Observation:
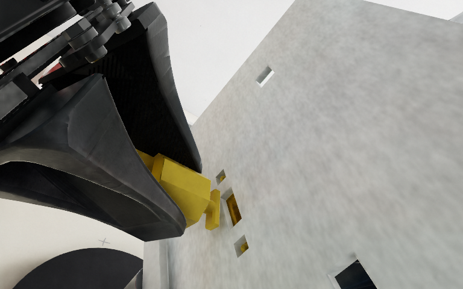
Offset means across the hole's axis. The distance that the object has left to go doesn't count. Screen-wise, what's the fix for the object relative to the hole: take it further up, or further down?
Take it further up on the screen.
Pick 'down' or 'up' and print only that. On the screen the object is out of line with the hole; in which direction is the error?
down
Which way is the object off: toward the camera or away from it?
Away from the camera, 4.8 mm.
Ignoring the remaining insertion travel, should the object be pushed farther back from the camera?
No.
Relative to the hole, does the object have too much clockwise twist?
Yes.
